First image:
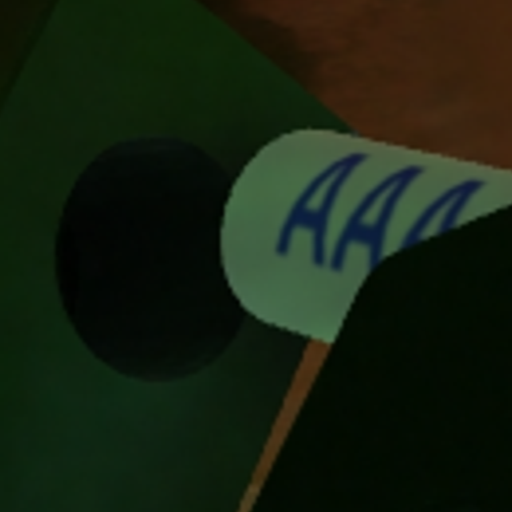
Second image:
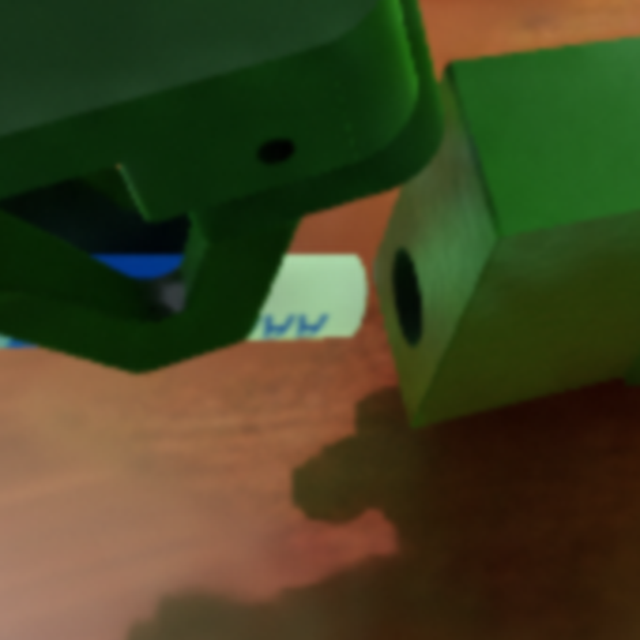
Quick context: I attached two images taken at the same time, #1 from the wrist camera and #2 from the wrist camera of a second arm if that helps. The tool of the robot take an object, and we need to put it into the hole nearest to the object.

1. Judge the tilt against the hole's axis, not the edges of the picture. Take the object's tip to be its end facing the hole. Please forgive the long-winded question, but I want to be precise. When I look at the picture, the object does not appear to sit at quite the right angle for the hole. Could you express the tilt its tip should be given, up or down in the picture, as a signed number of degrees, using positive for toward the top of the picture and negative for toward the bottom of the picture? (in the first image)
-13°

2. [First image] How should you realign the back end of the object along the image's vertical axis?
Tilt it up

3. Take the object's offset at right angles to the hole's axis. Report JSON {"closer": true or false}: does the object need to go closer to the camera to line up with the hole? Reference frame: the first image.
{"closer": true}

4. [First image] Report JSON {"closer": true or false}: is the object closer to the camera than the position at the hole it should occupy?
{"closer": false}

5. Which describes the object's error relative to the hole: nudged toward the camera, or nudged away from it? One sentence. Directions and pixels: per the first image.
It's nudged away from the camera.

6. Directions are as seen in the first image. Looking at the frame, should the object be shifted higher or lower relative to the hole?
Lower

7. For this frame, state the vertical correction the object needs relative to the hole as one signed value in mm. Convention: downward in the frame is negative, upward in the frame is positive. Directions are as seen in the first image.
-1 mm

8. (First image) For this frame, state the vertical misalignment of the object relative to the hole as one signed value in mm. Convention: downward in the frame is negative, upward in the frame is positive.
+1 mm

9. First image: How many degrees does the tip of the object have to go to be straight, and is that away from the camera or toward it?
3°, toward the camera

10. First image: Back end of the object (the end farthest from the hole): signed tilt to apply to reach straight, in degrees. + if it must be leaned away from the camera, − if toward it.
3°

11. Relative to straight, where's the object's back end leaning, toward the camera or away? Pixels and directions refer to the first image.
It's leaning toward the camera.
